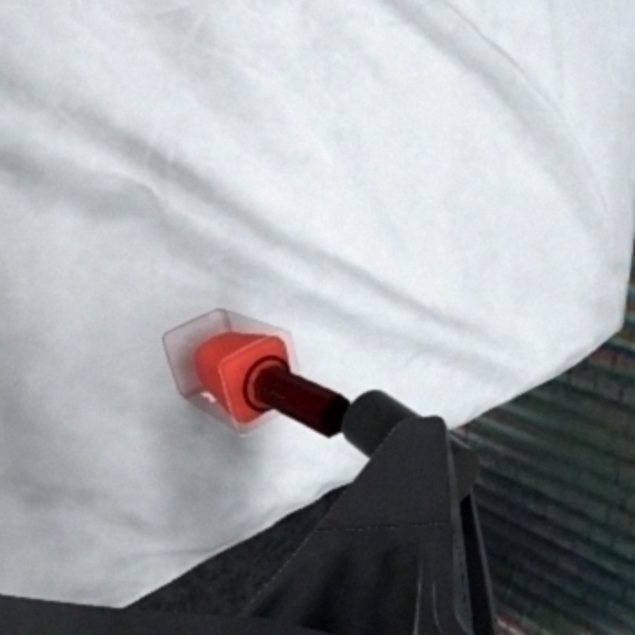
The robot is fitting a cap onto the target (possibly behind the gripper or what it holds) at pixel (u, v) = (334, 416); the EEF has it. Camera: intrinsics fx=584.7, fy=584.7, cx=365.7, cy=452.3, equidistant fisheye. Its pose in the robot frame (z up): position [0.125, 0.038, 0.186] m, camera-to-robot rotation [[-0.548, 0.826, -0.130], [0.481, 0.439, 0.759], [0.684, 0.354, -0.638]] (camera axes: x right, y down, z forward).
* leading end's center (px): (367, 417)
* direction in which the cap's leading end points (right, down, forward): [-0.59, -0.47, 0.65]
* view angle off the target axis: 46°
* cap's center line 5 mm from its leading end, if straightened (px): (380, 423)
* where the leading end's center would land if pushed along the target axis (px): (351, 410)
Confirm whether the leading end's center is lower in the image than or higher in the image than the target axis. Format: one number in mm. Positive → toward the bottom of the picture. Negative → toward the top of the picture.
-3.4
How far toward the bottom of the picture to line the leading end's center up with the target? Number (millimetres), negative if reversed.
3.4
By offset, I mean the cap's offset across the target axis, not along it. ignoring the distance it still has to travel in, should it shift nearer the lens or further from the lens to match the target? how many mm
nearer the lens, 5.2 mm
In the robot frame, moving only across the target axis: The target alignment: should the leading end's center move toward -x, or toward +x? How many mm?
+x, 4.5 mm
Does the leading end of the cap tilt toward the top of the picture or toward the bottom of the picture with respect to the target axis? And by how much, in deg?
up, 8°
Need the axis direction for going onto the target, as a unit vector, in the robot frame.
[0.00, 0.00, -1.00]
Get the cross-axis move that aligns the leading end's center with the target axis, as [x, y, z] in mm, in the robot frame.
[4.5, -4.3, 0.0]
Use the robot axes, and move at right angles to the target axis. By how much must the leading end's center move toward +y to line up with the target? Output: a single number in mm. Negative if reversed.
-4.3
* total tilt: 8°
